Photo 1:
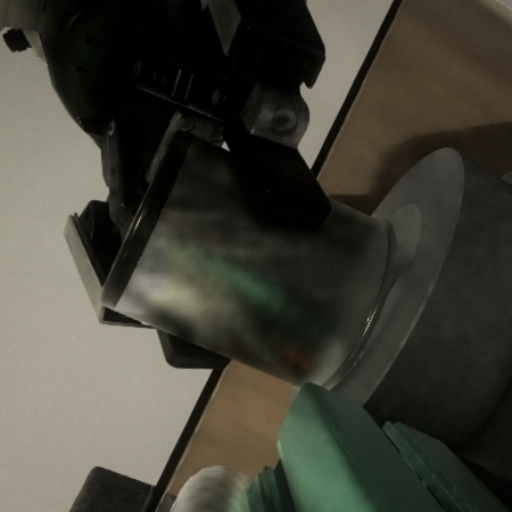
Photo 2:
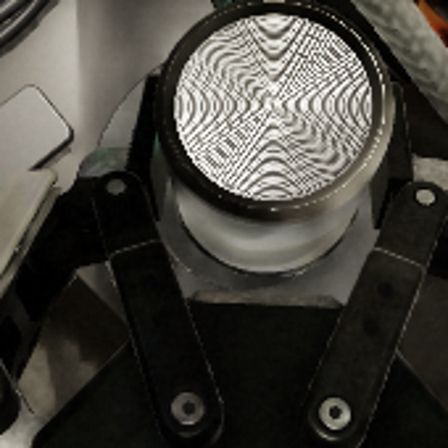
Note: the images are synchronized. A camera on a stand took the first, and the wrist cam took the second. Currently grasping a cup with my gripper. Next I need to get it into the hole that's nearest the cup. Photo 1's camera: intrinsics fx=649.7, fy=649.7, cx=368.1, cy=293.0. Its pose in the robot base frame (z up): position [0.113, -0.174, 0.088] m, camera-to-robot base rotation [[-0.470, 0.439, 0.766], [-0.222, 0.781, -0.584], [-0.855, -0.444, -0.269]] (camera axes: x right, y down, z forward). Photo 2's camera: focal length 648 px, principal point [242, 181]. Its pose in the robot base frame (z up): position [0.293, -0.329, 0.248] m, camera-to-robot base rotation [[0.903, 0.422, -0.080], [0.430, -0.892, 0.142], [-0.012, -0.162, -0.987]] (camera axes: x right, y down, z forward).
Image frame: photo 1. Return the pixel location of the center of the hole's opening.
[364, 293]
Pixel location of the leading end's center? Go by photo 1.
[345, 306]
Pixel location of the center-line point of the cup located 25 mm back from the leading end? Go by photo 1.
[277, 275]
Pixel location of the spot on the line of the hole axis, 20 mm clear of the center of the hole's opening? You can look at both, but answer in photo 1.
[311, 265]
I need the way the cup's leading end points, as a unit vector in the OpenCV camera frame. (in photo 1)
[0.85, 0.39, 0.36]
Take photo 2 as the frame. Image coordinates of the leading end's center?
[266, 182]
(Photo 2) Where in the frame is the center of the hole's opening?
[246, 190]
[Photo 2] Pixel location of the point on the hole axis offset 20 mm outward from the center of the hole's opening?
[246, 180]
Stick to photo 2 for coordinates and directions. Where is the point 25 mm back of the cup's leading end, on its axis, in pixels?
[268, 160]
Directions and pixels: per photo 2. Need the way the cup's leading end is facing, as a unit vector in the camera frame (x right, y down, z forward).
[0.02, 0.27, 0.96]
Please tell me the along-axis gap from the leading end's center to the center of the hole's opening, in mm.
3.6
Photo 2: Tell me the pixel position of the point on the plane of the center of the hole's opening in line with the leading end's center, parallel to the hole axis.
[266, 184]
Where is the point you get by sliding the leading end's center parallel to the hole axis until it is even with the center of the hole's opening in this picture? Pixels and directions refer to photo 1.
[354, 310]
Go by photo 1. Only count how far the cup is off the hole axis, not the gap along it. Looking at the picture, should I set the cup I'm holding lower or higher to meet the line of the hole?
higher
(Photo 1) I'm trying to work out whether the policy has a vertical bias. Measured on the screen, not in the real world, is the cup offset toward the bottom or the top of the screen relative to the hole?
Bottom
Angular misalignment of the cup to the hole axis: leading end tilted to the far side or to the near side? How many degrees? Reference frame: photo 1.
5 degrees to the far side
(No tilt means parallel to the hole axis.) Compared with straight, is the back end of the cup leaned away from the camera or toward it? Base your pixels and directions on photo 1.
Toward the camera
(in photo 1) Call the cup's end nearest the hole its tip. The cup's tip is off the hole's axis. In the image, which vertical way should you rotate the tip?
Down
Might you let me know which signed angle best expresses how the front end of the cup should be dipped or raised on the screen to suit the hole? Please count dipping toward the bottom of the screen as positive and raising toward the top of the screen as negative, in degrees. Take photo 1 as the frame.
+3°
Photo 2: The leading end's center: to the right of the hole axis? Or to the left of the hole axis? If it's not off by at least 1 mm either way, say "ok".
right
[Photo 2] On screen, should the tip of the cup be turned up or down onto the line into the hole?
up
